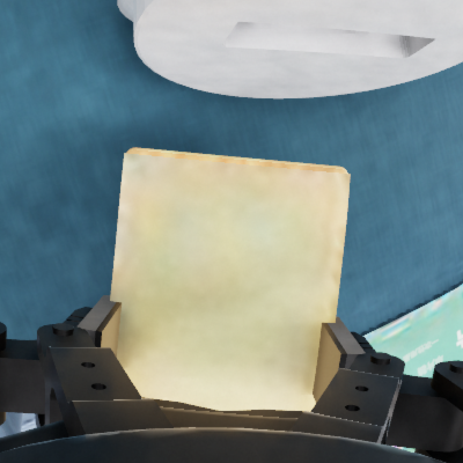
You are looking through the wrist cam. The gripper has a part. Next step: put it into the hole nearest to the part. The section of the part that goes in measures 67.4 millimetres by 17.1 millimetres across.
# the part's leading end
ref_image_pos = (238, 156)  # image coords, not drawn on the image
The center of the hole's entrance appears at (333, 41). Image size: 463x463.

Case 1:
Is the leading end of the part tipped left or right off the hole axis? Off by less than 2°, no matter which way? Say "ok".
right
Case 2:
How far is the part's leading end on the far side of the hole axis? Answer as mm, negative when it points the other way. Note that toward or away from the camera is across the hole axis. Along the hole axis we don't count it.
4.2
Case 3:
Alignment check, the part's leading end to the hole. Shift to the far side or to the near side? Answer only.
near side
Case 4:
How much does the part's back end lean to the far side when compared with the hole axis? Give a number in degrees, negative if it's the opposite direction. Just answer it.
6
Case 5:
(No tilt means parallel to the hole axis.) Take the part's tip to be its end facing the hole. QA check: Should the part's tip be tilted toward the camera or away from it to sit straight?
The tip should be tilted 6° away from the camera.
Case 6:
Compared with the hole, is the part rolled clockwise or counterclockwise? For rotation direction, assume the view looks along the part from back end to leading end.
counterclockwise
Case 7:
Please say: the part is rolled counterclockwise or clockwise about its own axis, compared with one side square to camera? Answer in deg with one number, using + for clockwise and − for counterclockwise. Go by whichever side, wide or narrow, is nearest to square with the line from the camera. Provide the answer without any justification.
1
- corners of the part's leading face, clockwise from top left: (128, 143), (348, 164), (337, 167), (136, 147)
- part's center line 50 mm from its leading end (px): (221, 316)
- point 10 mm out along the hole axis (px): (337, 71)
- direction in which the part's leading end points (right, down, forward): [0.10, -0.99, 0.12]
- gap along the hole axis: 32.6 mm
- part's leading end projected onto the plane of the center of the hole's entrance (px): (231, 56)
